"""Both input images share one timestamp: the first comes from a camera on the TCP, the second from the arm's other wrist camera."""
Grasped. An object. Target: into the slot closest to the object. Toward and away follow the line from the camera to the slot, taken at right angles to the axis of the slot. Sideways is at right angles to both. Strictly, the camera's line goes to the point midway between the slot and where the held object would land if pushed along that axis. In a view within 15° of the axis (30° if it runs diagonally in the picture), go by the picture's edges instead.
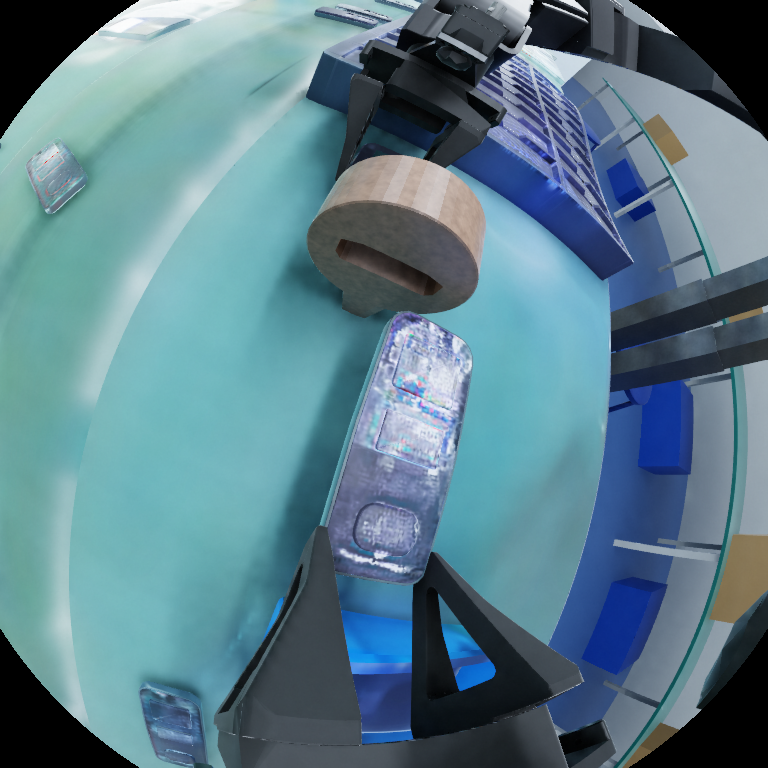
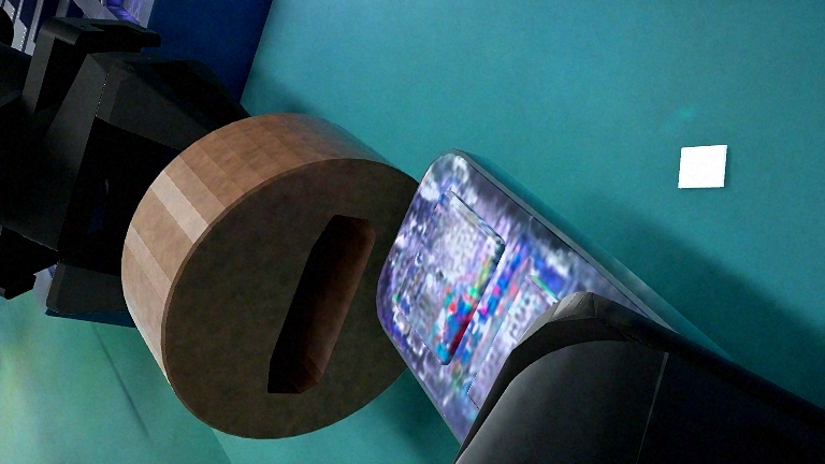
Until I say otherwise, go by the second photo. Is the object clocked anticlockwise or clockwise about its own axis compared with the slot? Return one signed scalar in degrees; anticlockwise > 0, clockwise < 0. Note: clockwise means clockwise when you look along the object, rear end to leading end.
0

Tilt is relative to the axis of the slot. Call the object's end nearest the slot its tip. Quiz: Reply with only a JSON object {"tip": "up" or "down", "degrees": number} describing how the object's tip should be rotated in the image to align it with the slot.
{"tip": "down", "degrees": 6}

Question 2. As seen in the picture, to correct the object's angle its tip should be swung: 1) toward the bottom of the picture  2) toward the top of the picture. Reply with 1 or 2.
1

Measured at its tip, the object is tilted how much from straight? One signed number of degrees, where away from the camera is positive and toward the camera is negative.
+5°

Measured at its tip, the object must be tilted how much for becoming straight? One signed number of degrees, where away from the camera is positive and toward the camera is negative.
-5°
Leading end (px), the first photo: [434, 328]
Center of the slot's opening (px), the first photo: [389, 268]
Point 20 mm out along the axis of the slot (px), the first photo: [376, 304]
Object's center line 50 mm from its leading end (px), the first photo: [410, 424]
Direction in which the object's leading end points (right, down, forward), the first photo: [0.27, -0.89, 0.38]
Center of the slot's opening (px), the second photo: [319, 308]
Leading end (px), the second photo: [416, 225]
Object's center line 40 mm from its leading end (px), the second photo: [497, 314]
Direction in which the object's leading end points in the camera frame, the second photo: [-0.41, -0.46, 0.79]
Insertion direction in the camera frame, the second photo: [-0.52, -0.43, 0.74]
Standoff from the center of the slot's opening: 1.53 cm
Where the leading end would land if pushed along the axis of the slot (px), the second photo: [384, 199]
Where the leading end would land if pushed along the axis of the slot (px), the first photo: [440, 302]
